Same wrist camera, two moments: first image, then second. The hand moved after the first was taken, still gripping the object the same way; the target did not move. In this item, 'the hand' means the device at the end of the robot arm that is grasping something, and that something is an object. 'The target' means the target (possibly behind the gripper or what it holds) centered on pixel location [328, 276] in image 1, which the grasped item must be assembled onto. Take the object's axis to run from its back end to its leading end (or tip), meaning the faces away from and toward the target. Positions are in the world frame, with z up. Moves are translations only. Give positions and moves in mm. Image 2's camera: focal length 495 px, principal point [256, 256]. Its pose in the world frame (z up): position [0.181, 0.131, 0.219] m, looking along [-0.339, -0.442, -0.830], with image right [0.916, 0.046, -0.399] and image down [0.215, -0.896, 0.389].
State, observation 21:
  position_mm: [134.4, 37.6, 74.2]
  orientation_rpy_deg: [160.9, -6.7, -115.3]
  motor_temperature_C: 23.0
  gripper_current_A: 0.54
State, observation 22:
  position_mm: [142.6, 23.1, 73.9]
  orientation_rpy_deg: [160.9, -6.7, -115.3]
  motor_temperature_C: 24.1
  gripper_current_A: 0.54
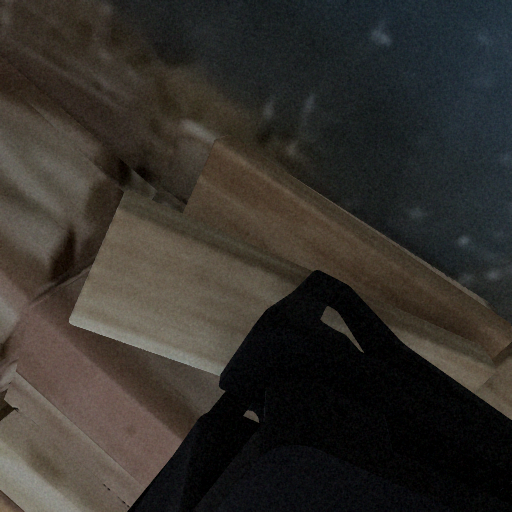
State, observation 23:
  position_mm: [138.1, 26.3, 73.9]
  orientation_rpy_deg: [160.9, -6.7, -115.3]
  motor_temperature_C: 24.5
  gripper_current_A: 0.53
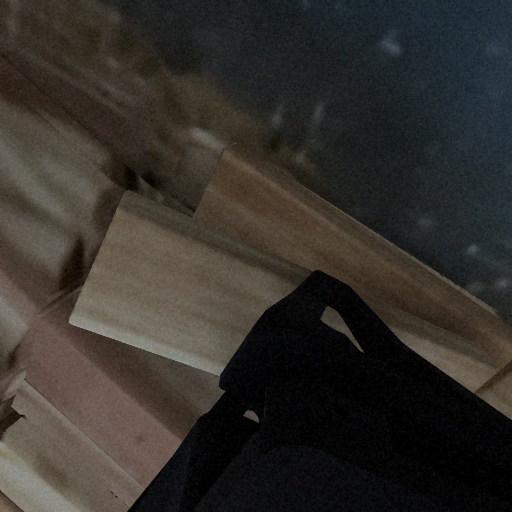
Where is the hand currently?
[138.1, 26.3, 73.9]

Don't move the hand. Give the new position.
[138.1, 26.3, 73.9]
